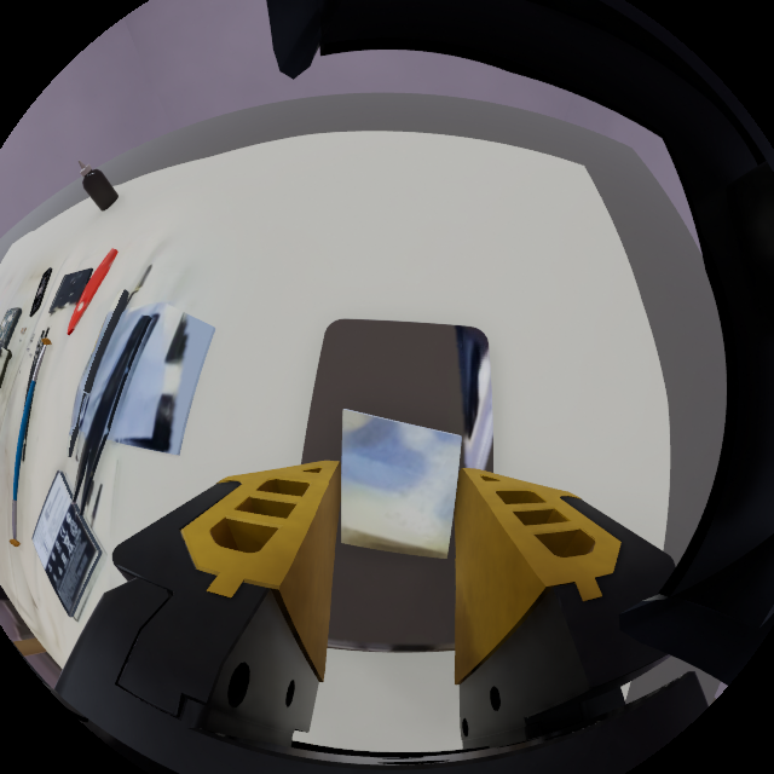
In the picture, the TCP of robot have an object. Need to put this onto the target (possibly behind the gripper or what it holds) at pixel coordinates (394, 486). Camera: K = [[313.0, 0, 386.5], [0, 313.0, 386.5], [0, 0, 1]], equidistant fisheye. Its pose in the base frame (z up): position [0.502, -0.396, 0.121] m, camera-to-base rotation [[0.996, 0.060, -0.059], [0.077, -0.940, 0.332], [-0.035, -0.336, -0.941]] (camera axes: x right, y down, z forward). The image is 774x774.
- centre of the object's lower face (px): (397, 486)
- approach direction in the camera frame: [0.04, 0.34, 0.94]

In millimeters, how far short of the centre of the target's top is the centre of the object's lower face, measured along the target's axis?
Unclear when looking along the axis: probably 5 to 17 mm. A look from the side would help.
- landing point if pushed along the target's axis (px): (397, 487)

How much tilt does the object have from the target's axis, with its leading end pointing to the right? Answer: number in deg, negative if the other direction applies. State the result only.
-2.0

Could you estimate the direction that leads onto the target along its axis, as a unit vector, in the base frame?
[0.00, 0.00, -1.00]

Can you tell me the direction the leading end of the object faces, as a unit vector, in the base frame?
[-0.06, 0.30, -0.95]

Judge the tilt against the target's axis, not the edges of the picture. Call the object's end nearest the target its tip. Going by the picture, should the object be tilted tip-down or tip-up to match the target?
tip-down

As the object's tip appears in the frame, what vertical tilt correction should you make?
Tip tilted down
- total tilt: 18.0°
